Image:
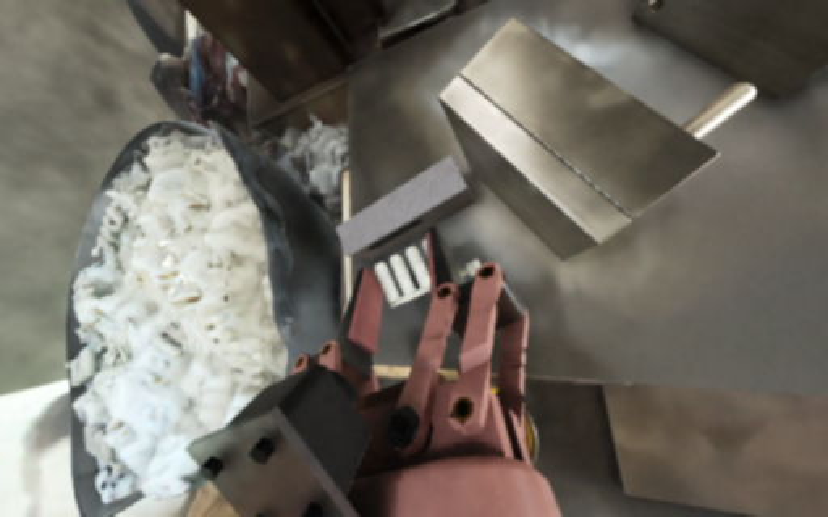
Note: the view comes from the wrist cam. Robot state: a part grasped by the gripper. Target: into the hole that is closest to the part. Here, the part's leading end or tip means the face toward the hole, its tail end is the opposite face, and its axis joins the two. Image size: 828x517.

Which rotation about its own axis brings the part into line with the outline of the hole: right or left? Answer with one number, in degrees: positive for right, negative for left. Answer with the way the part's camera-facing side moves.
0.6
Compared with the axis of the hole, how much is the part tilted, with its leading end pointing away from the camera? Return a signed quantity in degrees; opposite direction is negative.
-3.9
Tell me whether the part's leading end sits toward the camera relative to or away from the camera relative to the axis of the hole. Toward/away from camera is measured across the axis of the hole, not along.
toward
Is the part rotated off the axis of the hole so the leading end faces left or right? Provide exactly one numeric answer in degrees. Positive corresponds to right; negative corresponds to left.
-0.5
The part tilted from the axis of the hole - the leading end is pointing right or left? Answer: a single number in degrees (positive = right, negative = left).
-0.5
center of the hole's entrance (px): (394, 235)
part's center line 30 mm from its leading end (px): (419, 292)
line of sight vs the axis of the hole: 71.2°
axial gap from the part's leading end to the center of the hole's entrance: 20.0 mm
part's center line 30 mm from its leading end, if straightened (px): (419, 292)
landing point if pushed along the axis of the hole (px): (391, 226)
